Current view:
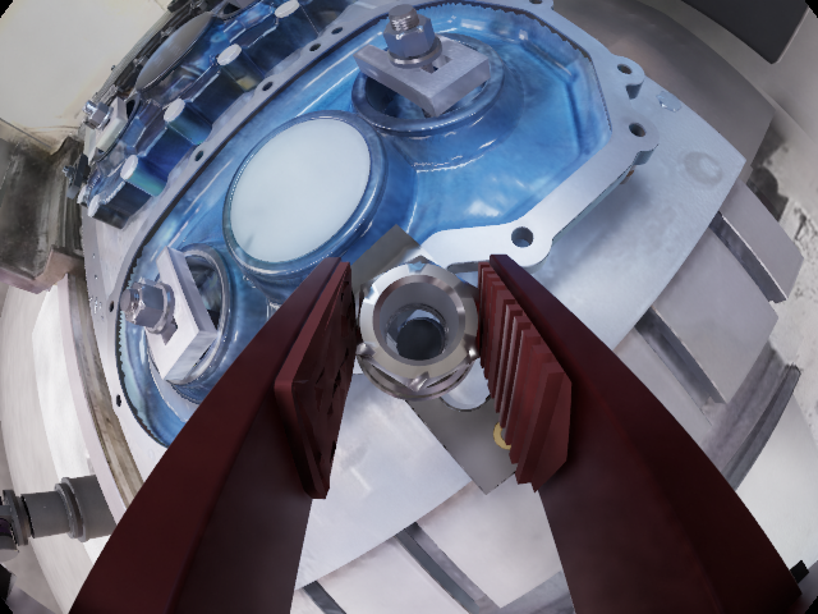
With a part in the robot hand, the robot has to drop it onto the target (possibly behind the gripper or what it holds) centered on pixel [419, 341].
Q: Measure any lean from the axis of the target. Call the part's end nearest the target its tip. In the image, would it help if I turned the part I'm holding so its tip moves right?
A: Yes
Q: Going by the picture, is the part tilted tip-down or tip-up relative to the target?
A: tip-down
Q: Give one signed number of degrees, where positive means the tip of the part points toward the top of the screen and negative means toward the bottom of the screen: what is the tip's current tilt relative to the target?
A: -2
